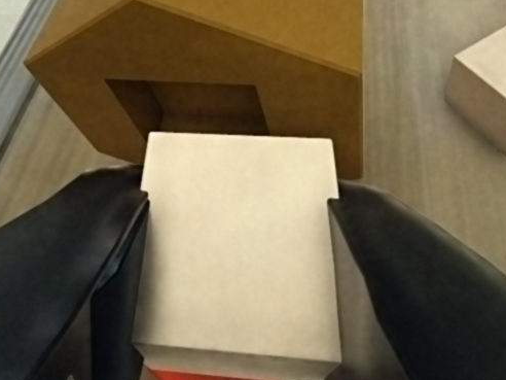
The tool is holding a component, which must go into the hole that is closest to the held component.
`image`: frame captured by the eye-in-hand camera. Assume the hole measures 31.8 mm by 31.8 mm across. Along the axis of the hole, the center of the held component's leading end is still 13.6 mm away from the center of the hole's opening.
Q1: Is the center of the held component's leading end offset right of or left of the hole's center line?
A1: right

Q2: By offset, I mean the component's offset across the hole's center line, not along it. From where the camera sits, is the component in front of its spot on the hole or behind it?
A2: in front

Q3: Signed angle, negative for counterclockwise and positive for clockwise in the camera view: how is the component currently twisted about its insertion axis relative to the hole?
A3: 11°

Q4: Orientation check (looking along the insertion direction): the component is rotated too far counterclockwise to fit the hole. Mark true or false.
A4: False

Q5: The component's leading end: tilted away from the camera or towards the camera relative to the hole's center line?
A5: away

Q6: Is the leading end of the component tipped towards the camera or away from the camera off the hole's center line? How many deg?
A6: away, 2°

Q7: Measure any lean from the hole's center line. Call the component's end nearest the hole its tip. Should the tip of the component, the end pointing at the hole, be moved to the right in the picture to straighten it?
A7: Yes

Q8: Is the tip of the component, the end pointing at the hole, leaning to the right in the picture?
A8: No
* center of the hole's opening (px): (195,123)
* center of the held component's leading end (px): (238,173)
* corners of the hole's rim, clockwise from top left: (103,78), (255,84), (278,164), (152,151)
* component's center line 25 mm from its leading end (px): (235,338)
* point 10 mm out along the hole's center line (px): (184,166)
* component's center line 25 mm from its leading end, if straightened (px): (210,334)
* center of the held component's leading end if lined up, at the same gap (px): (180,183)
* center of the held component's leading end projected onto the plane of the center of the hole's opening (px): (250,108)
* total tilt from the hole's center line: 8°
